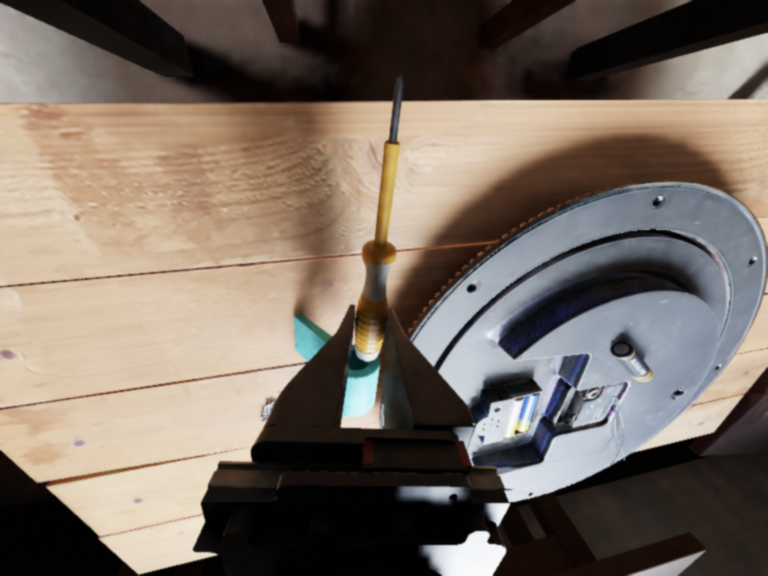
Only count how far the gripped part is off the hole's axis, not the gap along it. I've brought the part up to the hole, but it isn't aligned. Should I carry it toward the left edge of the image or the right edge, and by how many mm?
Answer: The left edge, 6.8 mm
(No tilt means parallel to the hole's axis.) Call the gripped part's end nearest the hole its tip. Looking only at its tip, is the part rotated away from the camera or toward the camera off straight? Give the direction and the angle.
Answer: Away from the camera, 10.2°
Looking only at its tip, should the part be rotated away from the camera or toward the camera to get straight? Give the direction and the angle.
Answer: Toward the camera, 10.2°
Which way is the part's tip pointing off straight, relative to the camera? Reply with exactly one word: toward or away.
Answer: away
